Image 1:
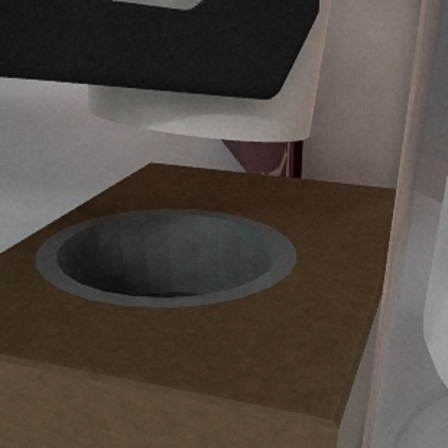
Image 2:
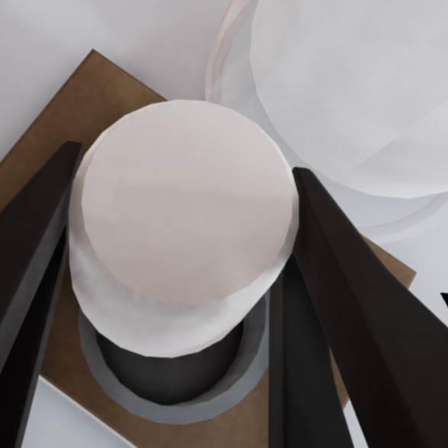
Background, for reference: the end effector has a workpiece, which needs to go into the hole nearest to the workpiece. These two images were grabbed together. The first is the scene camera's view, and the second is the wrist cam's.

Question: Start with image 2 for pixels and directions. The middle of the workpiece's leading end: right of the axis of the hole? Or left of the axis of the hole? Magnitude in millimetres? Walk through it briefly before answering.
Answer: Leading end at [166, 255], hole at [181, 310]
Gap along the axis ≈ 20.3 mm
Pushed straight in, it lands at [150, 272]
Its miss has a component of 30.4 px left
Scale that way ≈ 4.65 px/mm
Offset = 30.4 / 4.65 = 6.5 mm
Answer: 6.5 mm left
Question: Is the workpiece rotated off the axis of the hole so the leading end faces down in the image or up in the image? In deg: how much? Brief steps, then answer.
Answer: Leading end at [166, 255]
20 mm back along its center line: [179, 219]
If it were straight, that would be at [187, 234]
The difference has a component of 15.3 px up in the image
At about 6.03 px/mm, that's 15.3 / 6.03 = 2.5 mm
Its back end leans asin(2.5 / 20) = 7° that way, so its leading end points down in the image
Answer: 7° down
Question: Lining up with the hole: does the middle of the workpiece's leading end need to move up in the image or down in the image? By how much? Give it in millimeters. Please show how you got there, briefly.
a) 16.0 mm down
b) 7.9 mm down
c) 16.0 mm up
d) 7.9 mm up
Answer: Leading end at [166, 255], hole at [181, 310]
Gap along the axis ≈ 20.3 mm
Pushed straight in, it lands at [150, 272]
Its miss has a component of 37.8 px up in the image
Scale that way ≈ 4.76 px/mm
Offset = 37.8 / 4.76 = 7.9 mm
Answer: b
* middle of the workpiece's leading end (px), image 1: [200, 121]
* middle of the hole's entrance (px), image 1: [168, 250]
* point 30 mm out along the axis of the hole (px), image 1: [156, 67]
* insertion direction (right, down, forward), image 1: [-0.02, 0.85, 0.52]
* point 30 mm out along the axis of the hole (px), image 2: [214, 292]
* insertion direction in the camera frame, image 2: [-0.12, 0.32, 0.94]
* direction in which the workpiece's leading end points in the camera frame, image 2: [-0.06, 0.44, 0.90]
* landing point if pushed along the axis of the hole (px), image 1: [203, 232]
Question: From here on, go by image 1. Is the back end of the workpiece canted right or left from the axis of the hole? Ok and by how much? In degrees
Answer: 6° right
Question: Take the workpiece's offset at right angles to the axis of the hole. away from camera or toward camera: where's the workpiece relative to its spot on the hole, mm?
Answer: away from camera, 7.9 mm
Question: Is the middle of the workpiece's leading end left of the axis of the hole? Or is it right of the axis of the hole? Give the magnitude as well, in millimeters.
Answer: 6.5 mm right
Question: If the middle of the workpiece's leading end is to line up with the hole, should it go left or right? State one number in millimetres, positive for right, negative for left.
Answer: -6.5
